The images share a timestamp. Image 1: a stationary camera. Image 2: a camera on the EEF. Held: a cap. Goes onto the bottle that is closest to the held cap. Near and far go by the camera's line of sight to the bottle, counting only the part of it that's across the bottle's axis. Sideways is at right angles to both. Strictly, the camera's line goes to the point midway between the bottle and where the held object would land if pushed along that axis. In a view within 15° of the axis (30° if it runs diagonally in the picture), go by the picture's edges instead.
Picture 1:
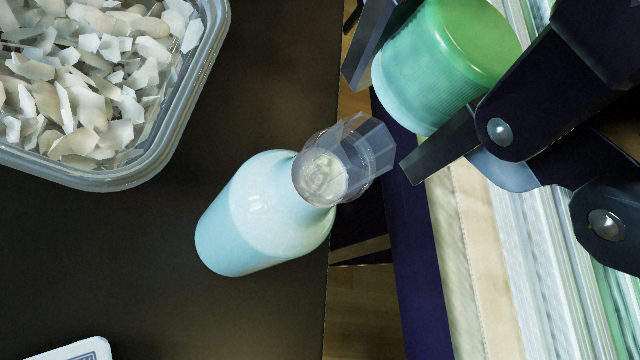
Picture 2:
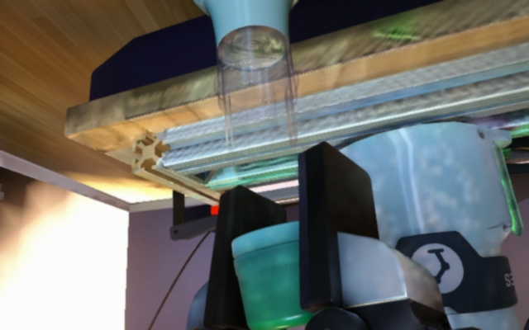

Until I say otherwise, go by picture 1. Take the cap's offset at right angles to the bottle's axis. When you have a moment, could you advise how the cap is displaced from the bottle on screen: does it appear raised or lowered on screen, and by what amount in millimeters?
Raised, 3.5 mm
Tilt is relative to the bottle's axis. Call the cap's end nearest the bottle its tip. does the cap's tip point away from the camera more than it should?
no
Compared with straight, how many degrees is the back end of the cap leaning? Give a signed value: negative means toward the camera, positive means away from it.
+5°
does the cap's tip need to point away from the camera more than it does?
yes
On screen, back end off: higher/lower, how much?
Higher, 5°
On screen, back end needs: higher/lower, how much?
Lower, 5°
